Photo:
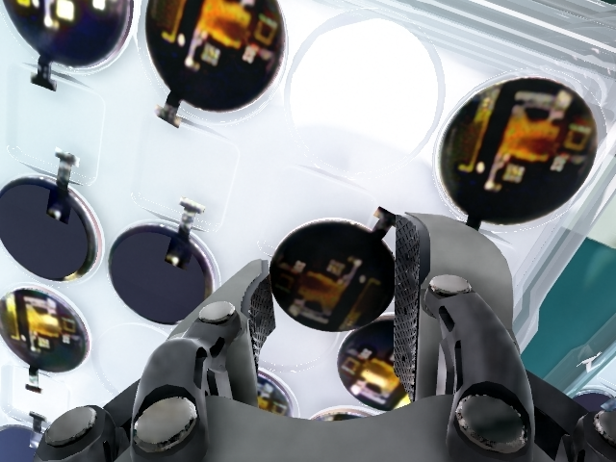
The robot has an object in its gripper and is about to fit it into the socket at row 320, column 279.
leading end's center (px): [332, 276]
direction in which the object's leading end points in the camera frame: [0.07, -0.39, 0.92]
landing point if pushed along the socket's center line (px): [333, 271]

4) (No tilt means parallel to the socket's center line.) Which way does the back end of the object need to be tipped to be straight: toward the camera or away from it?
The back end needs to be tipped toward the camera.

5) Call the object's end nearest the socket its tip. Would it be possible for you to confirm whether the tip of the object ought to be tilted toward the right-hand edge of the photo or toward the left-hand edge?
It ought to be tilted toward the right-hand edge.

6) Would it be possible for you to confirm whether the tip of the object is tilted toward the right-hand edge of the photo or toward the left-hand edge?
It is tilted toward the left-hand edge.

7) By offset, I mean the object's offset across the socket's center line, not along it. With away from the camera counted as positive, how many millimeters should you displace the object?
27.8 mm
